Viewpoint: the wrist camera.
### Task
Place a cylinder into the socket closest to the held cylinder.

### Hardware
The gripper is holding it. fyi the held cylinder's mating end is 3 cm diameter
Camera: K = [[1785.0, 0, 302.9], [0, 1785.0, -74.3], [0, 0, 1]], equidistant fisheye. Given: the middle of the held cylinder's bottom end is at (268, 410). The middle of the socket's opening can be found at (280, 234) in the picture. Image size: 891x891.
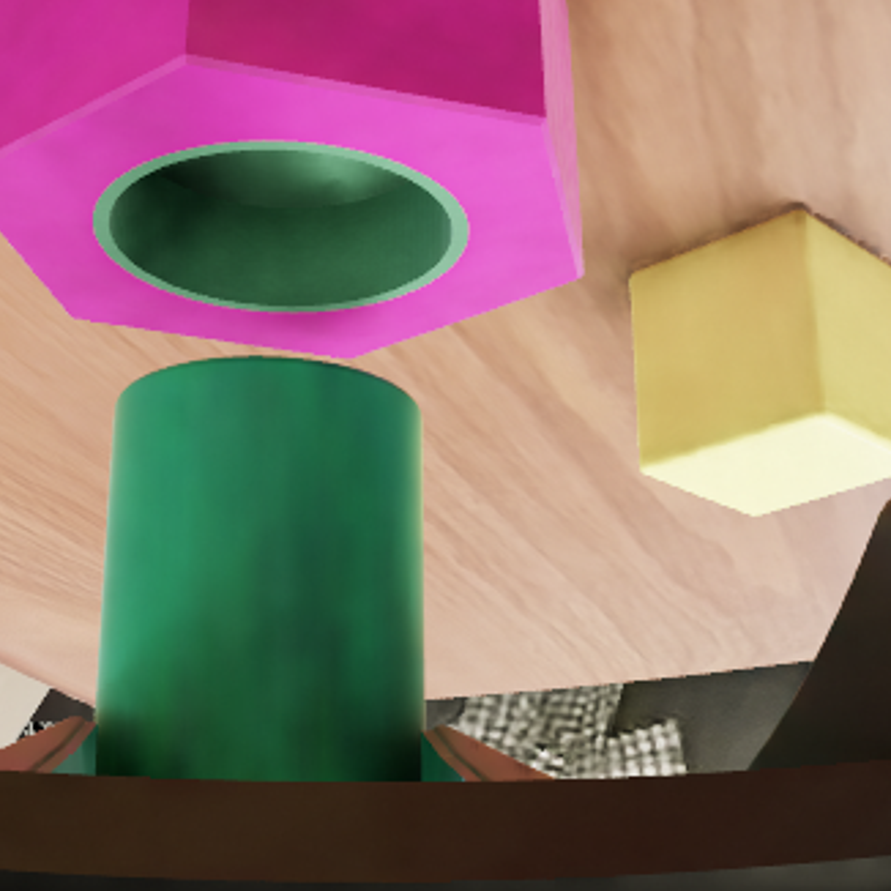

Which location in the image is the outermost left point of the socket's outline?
(108, 227)
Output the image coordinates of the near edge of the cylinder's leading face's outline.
(270, 351)
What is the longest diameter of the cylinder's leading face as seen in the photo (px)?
306
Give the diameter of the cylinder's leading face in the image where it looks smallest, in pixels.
108
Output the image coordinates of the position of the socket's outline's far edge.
(277, 306)
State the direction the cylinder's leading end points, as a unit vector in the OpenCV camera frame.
[0.02, -0.81, 0.59]
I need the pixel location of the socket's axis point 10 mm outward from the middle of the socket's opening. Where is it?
(276, 332)
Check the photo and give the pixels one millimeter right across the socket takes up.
10.7
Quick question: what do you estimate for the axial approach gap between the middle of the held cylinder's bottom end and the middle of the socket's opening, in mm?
12
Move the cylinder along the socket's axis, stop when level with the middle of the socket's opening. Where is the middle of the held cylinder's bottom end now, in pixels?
(272, 297)
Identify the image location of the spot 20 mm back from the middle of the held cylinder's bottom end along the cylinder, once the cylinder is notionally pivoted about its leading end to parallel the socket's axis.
(260, 607)
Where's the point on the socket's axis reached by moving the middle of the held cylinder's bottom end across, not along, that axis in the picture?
(275, 354)
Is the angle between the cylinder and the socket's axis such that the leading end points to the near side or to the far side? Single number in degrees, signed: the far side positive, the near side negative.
0
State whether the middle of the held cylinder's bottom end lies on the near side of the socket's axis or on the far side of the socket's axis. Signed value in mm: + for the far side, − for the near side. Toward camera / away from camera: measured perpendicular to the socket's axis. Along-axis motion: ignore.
14
